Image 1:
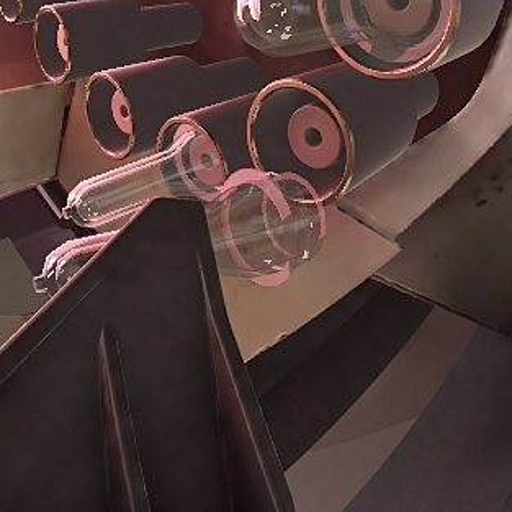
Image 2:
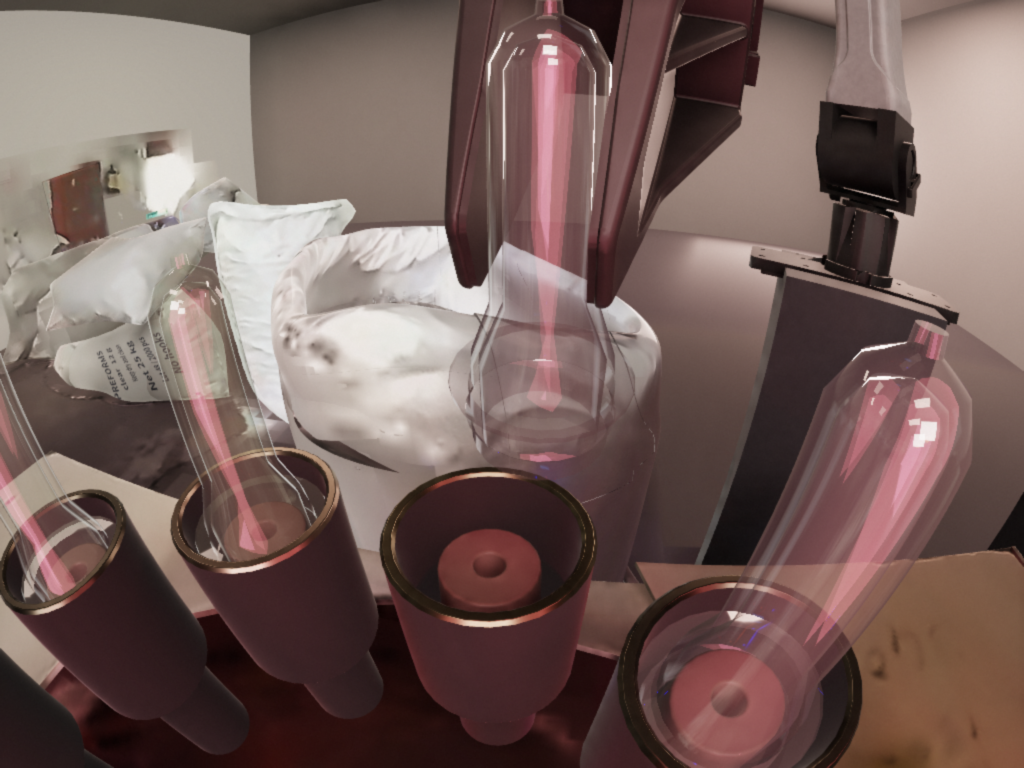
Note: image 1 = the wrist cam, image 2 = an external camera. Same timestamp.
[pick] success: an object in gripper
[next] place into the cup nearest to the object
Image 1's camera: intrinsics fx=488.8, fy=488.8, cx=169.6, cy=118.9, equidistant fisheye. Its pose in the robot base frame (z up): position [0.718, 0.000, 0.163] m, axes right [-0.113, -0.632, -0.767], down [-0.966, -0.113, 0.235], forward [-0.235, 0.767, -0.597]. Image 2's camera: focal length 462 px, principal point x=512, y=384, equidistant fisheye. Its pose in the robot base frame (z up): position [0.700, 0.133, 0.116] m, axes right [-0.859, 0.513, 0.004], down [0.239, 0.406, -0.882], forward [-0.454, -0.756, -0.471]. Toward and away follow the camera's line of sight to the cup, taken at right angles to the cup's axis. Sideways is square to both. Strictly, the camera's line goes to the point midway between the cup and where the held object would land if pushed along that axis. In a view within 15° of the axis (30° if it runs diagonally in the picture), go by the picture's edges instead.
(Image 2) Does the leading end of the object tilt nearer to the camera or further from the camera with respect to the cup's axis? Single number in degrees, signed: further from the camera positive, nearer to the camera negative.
+11

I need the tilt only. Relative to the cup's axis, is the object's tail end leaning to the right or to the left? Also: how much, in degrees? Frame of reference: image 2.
1° left

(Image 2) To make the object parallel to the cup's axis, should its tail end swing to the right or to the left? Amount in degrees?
1° right

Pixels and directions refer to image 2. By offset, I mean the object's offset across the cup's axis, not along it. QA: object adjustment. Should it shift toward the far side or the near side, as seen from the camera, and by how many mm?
Near side, 14.7 mm

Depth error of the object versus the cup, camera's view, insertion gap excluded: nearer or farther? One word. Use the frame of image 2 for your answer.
farther

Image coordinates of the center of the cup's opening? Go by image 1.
x=295, y=146

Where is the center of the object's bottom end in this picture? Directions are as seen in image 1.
x=292, y=217

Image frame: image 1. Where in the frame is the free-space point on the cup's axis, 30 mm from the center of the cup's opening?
x=223, y=178

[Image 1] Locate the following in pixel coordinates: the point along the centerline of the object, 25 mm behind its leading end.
x=217, y=240

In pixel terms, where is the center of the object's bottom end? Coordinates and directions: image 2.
x=539, y=428

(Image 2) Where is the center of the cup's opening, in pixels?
x=487, y=532

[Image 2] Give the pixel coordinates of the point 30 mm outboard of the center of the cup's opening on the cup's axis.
x=482, y=383

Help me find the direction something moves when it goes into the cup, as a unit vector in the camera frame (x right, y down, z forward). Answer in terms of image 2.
[0.00, 0.88, 0.47]

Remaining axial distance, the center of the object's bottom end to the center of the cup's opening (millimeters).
12.7 mm

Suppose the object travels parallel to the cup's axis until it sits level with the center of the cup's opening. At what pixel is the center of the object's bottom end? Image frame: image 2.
x=537, y=480

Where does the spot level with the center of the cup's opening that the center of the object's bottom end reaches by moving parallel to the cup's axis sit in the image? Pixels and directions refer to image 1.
x=318, y=201
